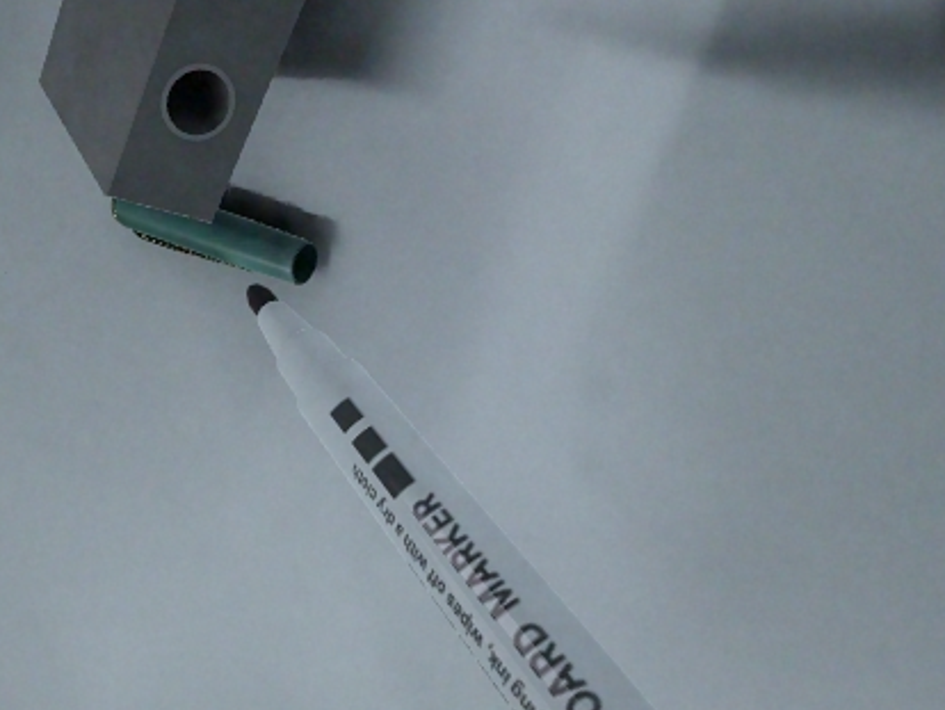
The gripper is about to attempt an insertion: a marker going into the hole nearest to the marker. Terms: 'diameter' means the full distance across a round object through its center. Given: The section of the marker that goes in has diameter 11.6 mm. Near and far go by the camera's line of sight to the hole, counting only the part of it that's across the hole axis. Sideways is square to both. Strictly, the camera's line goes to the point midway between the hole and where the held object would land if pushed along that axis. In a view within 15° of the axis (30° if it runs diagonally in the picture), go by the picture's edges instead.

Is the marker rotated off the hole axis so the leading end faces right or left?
left
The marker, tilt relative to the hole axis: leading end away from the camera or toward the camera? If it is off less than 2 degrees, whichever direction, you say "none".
none
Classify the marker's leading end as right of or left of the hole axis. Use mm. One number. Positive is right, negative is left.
-12.9
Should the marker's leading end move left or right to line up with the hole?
right
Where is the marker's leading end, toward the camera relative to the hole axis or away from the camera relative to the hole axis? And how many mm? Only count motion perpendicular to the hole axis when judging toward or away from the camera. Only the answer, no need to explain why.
away, 11.6 mm
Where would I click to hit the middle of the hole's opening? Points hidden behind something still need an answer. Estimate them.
[198, 103]
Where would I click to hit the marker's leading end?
[251, 287]
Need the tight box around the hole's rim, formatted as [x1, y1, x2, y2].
[166, 69, 229, 135]
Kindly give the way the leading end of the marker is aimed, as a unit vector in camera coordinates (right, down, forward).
[-0.48, -0.61, 0.63]
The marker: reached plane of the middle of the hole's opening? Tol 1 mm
no
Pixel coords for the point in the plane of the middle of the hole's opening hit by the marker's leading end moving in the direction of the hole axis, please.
[181, 189]
